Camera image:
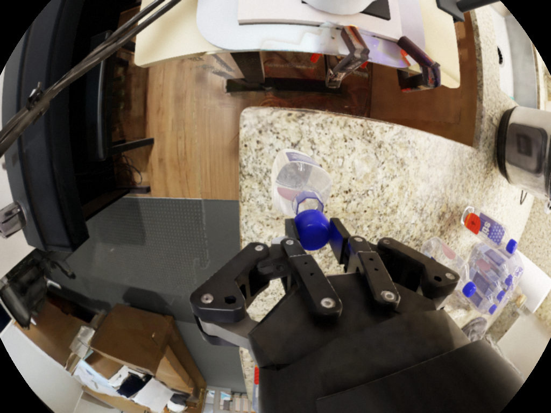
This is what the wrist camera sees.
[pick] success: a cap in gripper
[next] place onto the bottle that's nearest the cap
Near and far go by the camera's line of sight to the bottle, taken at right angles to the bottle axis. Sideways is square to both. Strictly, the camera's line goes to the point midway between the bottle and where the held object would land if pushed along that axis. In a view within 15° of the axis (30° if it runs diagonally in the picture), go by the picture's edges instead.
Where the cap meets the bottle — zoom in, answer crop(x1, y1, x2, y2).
crop(250, 170, 350, 270)
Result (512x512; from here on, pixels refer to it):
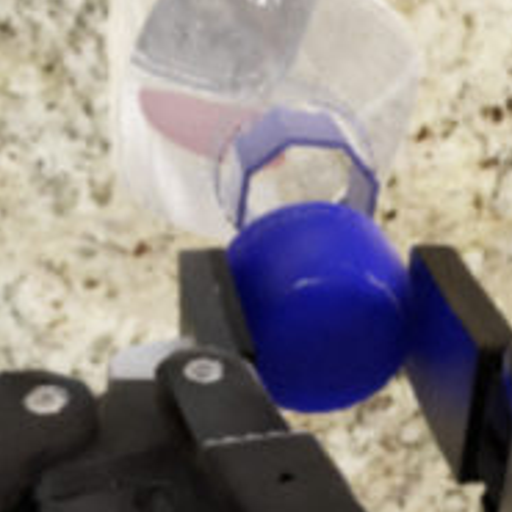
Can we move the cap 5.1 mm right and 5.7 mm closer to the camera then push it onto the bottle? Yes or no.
No. Tilt the cap's rear end 2° right and 4° closer to the camera, pivoting on its leading end. Then make that move, and push it straight on.
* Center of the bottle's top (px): (308,205)
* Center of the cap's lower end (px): (305,278)
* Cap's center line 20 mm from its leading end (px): (326,348)
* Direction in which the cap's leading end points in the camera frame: [-0.02, -0.46, 0.89]
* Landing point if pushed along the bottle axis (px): (292,242)
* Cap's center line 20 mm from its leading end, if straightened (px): (327,339)
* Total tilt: 5°
